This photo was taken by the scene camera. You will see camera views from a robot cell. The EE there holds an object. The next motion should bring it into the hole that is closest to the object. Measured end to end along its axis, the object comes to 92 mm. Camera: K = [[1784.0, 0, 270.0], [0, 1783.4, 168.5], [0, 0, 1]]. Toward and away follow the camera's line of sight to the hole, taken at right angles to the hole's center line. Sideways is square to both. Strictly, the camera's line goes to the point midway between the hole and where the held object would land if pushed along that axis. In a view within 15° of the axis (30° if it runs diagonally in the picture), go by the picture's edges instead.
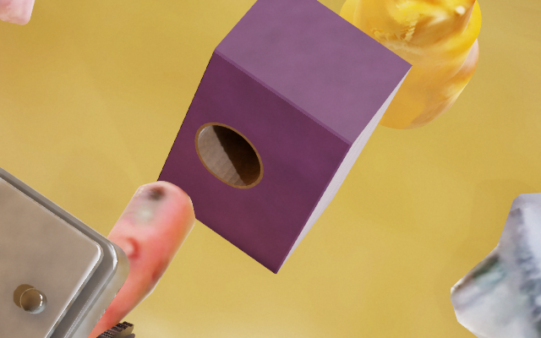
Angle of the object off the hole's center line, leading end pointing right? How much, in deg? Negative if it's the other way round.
-6
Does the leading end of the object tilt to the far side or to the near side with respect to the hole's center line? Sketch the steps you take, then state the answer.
If it were straight, the object would be seen about 56° from end-on
It's seen about 63° from end-on
Its tail end leans 63 - 56 = 7° to the far side, so its leading end points to the near side
So: Near side
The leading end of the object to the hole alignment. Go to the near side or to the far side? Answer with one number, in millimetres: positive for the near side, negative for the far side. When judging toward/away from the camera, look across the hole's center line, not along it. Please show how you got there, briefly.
Leading end at (173, 196), hole at (229, 156)
Gap along the axis ≈ 17.1 mm
Pushed straight in, it lands at (200, 163)
Its miss has a component of 23.5 px to the far side
Scale that way ≈ 1.77 px/mm
Offset = 23.5 / 1.77 = 13.3 mm
So: +13.3
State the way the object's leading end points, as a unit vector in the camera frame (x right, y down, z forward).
[0.46, -0.74, 0.49]
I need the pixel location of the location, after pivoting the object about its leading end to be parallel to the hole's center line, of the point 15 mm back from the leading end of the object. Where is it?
(148, 226)
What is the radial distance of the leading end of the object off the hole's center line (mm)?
14.4
